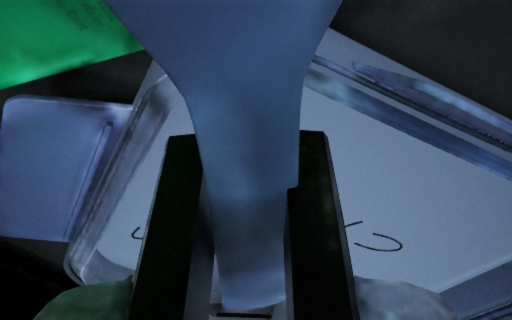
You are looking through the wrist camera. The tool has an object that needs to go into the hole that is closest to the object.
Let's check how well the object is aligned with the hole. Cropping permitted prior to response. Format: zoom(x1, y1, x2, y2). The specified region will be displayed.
zoom(190, 160, 350, 320)
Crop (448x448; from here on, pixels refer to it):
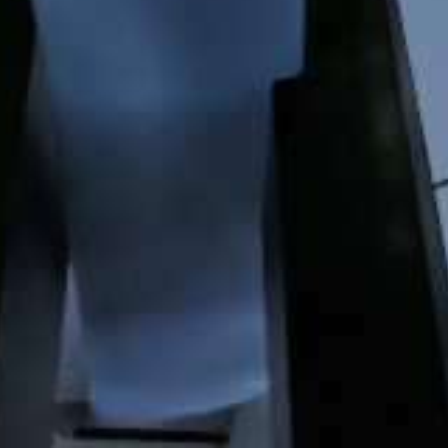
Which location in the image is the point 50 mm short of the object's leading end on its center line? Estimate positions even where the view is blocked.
(174, 245)
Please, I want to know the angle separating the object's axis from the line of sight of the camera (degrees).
12.2°
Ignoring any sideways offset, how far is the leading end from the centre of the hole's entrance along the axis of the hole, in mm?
Hard to tell when looking along the axis: roughly 5 to 21 mm. A side view would settle it.
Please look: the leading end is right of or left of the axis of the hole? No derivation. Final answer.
right
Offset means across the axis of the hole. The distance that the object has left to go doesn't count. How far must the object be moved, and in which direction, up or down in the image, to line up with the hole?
0.8 mm down
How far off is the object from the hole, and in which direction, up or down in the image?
0.8 mm up
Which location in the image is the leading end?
(187, 403)
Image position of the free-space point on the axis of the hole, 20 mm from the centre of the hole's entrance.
(135, 396)
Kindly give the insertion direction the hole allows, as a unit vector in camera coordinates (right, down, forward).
[0.01, 0.40, 0.92]
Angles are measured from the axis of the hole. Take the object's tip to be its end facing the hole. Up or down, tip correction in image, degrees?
Up 4.9°
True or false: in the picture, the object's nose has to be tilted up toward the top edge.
True
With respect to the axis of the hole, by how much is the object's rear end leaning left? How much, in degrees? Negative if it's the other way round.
0.4
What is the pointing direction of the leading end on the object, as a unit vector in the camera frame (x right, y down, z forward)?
[0.02, 0.47, 0.88]
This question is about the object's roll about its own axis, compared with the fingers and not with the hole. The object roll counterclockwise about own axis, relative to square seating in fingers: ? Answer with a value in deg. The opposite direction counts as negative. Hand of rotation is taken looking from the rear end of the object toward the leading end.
9.7
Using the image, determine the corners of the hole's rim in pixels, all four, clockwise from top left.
(55, 399), (234, 405), (234, 444), (52, 437)
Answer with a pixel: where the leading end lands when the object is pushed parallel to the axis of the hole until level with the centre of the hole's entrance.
(187, 413)
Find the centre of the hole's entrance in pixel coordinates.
(143, 421)
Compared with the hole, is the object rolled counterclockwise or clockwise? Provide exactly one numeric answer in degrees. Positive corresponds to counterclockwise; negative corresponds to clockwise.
12.3
